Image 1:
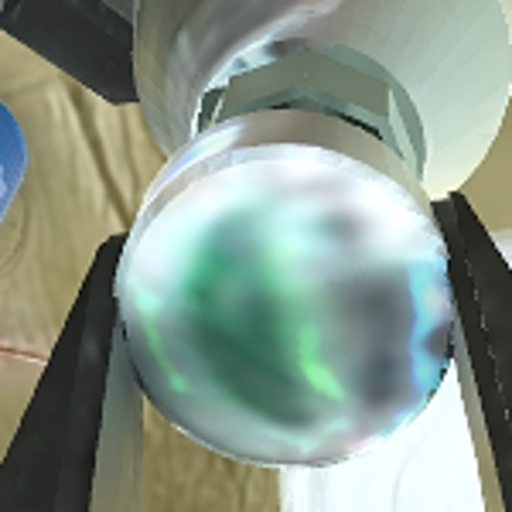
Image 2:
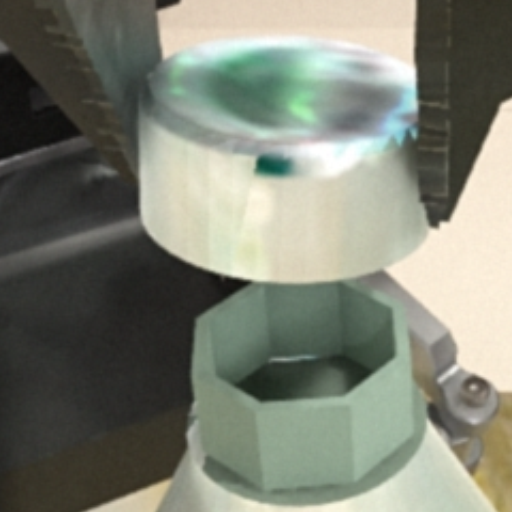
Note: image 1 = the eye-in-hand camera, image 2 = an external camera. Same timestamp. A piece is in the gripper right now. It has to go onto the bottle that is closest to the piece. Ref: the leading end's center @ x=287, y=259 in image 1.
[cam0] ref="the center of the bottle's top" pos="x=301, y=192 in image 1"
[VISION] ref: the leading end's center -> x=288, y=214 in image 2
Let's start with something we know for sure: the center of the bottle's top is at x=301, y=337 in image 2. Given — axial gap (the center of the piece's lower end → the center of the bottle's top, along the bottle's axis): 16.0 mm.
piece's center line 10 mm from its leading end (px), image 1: x=287, y=298
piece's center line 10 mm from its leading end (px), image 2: x=292, y=126
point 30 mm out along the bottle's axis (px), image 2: x=282, y=99
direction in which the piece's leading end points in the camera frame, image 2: [-0.10, 0.89, 0.45]
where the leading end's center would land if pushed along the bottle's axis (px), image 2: x=298, y=333
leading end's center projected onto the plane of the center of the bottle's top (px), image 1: x=296, y=188
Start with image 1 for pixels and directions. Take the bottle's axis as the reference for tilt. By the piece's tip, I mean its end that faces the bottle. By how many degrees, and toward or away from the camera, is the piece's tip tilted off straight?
8 degrees, away from the camera.
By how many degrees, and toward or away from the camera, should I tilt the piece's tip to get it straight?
8 degrees, toward the camera.
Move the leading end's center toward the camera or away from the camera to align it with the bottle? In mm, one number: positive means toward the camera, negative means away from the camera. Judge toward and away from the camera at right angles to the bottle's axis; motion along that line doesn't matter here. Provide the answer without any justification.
0
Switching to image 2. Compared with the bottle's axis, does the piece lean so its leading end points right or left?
left
